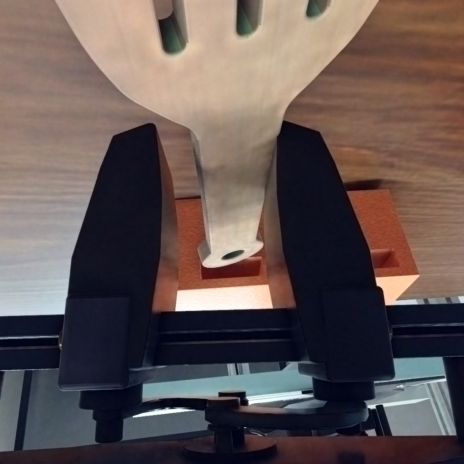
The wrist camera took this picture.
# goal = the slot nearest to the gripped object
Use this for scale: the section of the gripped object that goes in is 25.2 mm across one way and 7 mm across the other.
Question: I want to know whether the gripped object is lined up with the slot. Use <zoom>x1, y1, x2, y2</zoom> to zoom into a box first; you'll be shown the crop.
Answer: <zoom>60, 60, 310, 310</zoom>
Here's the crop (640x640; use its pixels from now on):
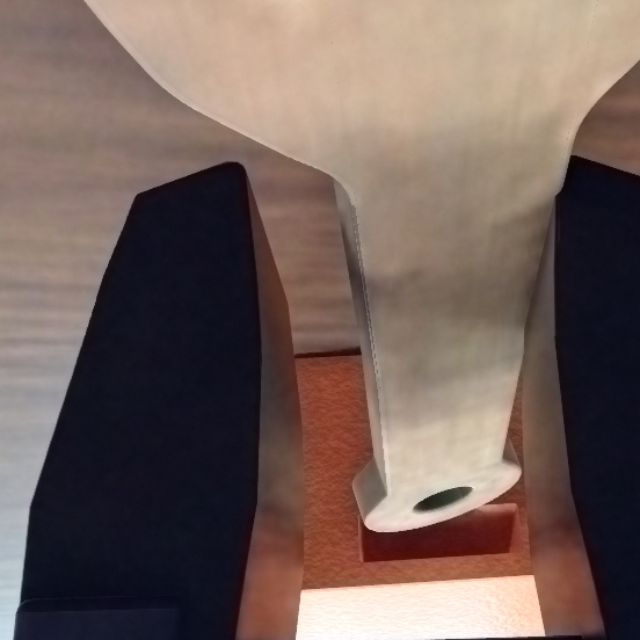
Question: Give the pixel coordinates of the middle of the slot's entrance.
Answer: x=440, y=532
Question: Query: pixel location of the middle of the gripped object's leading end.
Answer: x=436, y=502
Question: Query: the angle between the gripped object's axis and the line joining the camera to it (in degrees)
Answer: 16.0
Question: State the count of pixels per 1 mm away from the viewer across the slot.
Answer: 5.3
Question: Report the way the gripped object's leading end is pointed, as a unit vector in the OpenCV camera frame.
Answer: [-0.01, 0.33, 0.94]
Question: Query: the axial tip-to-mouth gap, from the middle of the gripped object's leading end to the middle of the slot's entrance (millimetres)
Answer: 7.4
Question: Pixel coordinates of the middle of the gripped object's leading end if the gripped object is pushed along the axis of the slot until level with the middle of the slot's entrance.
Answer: x=435, y=522
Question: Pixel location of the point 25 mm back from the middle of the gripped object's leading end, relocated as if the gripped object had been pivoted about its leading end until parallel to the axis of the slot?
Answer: x=439, y=419
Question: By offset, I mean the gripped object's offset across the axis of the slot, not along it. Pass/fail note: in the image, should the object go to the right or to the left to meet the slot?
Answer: To the right
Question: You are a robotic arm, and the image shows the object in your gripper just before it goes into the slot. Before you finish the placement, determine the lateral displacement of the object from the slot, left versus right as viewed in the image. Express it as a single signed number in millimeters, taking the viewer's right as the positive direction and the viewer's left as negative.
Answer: -0.9 mm
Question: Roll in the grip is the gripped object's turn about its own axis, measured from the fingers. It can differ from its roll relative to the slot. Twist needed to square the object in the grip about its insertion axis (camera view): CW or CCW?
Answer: CW
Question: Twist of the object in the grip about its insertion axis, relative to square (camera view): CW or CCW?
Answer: CCW
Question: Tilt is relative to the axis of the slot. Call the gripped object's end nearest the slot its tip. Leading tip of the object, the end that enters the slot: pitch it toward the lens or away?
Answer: Toward the lens
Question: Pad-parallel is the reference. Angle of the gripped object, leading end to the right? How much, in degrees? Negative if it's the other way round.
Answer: -0.1
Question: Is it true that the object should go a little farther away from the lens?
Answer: No
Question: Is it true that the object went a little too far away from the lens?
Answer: Yes
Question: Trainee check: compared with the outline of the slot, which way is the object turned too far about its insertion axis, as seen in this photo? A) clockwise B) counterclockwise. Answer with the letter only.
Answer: B
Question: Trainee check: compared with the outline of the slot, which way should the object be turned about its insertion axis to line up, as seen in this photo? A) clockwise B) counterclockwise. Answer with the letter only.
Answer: A
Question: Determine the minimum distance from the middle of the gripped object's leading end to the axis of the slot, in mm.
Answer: 1.9
